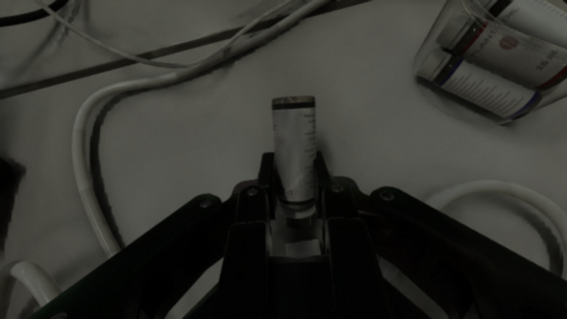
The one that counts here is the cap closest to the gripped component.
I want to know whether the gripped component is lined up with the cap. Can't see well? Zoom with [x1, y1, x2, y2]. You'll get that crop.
[250, 120, 400, 270]
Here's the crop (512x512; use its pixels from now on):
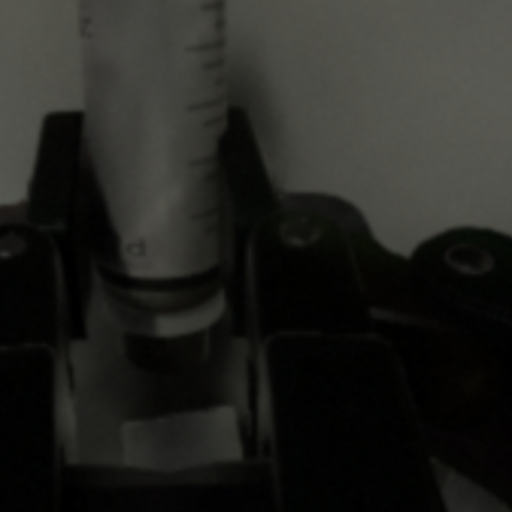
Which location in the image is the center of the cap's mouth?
(177,416)
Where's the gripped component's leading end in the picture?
(164,349)
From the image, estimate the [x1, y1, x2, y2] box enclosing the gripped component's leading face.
[120, 327, 209, 375]
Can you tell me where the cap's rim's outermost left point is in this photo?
(131,423)
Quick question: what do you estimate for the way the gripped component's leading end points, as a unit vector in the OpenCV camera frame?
[0.05, 0.97, 0.25]
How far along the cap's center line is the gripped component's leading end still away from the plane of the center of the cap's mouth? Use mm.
12.1 mm
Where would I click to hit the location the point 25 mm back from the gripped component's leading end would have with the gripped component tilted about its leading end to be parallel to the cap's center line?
(142,220)
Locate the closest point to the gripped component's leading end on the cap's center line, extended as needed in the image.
(166,351)
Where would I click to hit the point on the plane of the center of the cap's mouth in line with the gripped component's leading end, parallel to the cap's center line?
(176,418)
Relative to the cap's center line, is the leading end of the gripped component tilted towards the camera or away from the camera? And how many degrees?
34° away
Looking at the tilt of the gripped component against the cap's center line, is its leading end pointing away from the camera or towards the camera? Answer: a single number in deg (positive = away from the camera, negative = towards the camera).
+34
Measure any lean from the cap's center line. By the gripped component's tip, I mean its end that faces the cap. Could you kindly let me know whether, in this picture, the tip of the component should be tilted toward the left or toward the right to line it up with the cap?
The tip should be tilted toward the right.
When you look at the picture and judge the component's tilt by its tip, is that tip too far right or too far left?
The tip is too far left.
